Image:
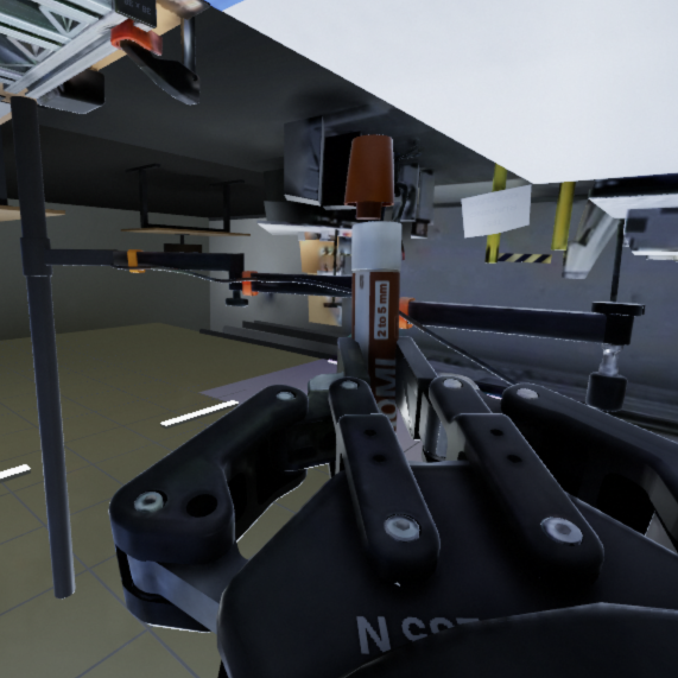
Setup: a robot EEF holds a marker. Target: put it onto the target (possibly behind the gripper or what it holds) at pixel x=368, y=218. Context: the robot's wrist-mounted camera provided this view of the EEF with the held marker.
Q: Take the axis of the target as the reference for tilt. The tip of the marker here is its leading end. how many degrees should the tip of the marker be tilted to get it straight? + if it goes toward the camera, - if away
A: +5°

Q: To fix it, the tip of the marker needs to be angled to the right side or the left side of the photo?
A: It needs to be angled to the right side.

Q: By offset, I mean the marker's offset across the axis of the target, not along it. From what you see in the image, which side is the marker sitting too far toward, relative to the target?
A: The right
